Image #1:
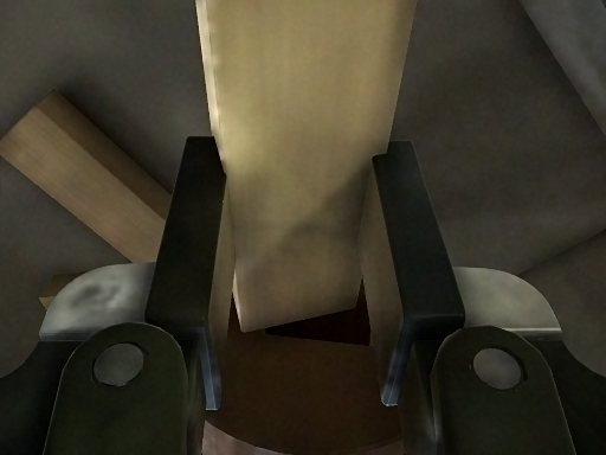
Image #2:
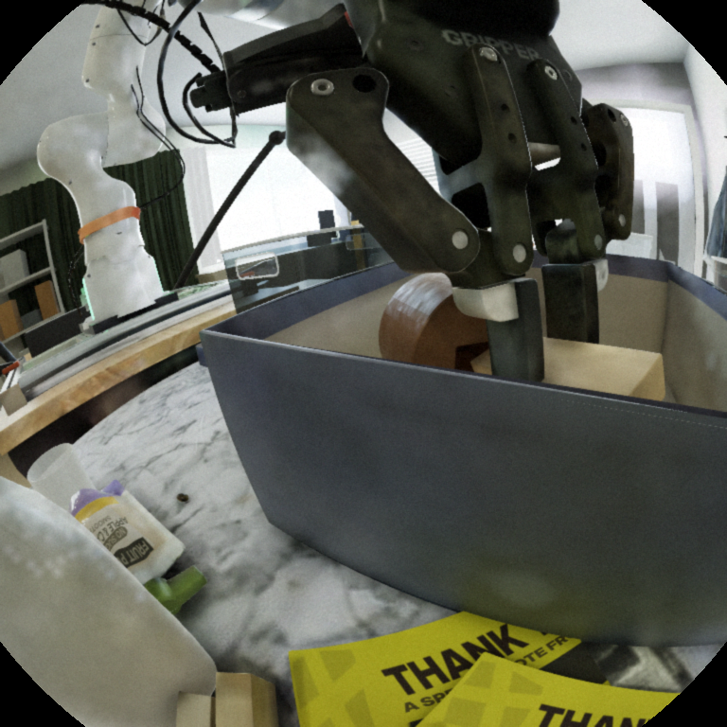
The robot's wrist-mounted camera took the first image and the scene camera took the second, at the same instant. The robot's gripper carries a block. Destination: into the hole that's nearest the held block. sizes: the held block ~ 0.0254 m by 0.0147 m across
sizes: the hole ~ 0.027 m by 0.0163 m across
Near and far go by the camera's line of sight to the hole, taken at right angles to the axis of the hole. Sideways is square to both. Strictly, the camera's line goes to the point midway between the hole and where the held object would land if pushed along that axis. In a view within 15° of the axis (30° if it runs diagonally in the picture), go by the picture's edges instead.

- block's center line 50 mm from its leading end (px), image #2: [579, 382]
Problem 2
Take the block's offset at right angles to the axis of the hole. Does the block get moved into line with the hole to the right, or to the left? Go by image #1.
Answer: right
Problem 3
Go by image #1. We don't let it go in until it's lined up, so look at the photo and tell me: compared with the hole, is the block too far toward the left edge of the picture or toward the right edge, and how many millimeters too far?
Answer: Toward the left edge, 5.4 mm
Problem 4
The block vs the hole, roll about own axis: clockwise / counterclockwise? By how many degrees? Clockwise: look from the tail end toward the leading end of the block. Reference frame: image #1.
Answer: counterclockwise, 23 degrees
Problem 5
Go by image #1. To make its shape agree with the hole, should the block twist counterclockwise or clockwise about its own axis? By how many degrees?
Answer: clockwise, 23 degrees
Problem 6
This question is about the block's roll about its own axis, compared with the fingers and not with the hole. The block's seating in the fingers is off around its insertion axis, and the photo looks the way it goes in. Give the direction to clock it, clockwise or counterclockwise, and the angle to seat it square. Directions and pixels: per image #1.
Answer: clockwise, 14°
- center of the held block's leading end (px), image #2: [496, 360]
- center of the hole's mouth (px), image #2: [479, 359]
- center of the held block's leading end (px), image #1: [291, 293]
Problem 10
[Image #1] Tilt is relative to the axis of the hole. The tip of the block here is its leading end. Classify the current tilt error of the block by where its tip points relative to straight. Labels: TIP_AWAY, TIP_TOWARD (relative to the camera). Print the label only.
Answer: TIP_AWAY
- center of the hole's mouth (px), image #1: [315, 312]
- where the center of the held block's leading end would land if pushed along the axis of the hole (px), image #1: [291, 312]
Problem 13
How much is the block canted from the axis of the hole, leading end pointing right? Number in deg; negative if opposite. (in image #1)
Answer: -1
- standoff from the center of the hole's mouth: 5.8 mm
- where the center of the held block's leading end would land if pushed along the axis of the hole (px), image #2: [489, 356]
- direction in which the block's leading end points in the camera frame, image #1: [-0.03, 0.64, 0.77]
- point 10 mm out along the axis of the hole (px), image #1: [316, 279]
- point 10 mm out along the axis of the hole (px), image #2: [492, 367]
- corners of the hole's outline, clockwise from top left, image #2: [455, 346], [503, 338], [500, 370], [453, 380]
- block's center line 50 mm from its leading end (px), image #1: [297, 112]
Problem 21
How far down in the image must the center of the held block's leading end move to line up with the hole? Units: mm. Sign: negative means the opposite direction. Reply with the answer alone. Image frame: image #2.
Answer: 3.5
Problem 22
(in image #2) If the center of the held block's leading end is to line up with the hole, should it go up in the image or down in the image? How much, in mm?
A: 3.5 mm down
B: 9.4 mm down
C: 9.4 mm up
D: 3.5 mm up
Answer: A
